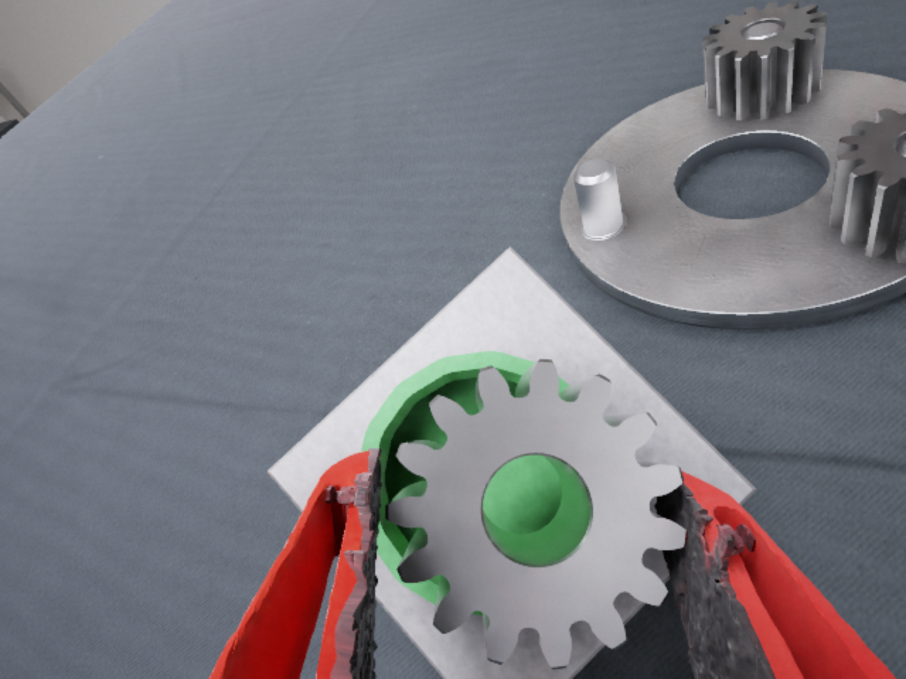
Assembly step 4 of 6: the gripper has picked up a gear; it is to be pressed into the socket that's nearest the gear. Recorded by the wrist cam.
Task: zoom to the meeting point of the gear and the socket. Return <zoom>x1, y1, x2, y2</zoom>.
<zoom>300, 210, 750, 660</zoom>
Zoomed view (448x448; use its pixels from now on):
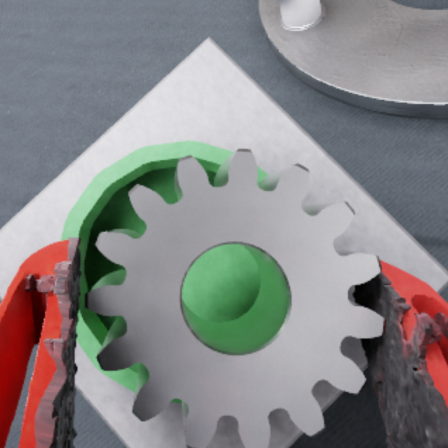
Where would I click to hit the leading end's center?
(218, 279)
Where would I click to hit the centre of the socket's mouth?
(183, 267)
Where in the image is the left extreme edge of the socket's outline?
(72, 267)
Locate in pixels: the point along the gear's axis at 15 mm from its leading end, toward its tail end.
(227, 289)
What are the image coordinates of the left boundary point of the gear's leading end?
(102, 279)
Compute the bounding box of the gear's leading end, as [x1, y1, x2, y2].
[104, 164, 335, 400]
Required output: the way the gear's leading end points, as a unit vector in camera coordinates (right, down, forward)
[0.02, 0.15, 0.99]
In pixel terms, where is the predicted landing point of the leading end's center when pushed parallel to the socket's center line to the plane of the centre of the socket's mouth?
(216, 276)
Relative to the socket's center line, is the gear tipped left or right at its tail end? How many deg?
Right, 1°
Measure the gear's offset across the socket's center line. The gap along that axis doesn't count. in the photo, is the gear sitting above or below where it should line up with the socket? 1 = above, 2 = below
2
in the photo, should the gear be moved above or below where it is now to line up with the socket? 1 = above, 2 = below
1
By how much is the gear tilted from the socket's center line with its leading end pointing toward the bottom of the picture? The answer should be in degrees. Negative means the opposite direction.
-2
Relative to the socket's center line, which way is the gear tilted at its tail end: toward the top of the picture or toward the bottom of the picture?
Down
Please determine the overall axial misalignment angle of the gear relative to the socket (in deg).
2°
